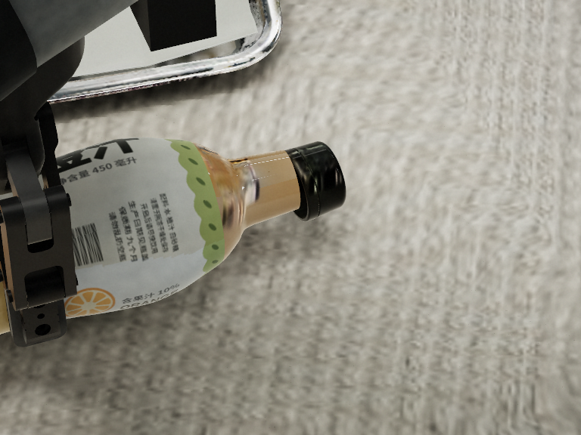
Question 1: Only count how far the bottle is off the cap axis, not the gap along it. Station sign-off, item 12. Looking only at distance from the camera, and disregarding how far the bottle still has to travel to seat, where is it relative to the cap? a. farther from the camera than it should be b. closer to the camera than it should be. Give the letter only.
b

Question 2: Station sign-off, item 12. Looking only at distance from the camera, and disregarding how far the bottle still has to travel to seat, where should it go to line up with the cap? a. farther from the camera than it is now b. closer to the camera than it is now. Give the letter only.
a

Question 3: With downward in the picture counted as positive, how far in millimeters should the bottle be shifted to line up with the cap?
+3.5 mm

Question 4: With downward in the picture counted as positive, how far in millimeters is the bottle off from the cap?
-3.5 mm

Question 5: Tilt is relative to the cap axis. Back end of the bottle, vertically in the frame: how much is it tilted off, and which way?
4°, up

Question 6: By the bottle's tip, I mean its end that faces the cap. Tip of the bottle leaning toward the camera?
Yes
